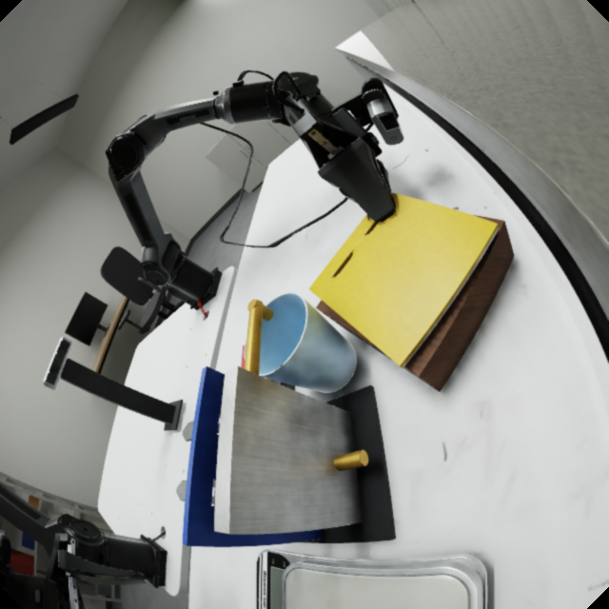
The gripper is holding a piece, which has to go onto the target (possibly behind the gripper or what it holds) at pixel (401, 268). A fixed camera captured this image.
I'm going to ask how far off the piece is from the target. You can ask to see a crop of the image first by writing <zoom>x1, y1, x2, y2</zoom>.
<zoom>200, 100, 550, 450</zoom>
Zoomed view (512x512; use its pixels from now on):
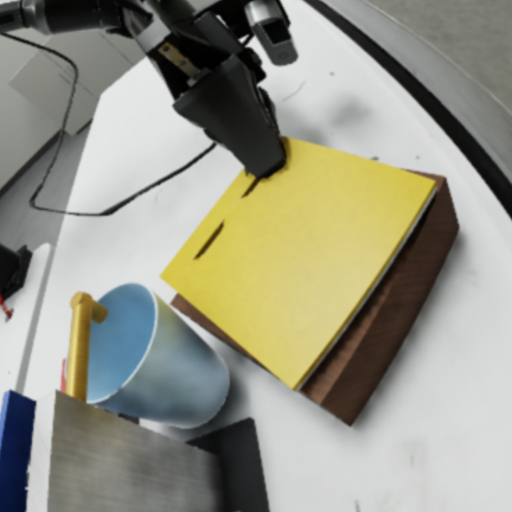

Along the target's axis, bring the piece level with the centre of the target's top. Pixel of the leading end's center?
(294, 247)

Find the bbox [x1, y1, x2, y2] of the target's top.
[168, 151, 446, 404]

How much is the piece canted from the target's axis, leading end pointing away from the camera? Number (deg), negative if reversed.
4

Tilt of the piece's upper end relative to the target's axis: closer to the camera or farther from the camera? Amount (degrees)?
closer, 4 degrees

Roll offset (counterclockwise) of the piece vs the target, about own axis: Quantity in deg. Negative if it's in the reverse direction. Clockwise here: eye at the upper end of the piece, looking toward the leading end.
-6

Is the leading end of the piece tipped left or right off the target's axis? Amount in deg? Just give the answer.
left, 1 degree

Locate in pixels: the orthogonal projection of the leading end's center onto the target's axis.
(288, 236)

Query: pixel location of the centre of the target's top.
(295, 246)

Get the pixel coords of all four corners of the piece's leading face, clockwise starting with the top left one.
(274, 139), (437, 188), (296, 393), (164, 280)

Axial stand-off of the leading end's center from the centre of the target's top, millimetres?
8.9 mm

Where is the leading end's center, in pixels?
(287, 238)

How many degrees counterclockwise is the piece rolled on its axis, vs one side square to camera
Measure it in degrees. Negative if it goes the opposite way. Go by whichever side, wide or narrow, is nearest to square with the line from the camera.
20

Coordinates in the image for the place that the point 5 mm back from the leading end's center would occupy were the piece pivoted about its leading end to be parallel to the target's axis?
(283, 233)
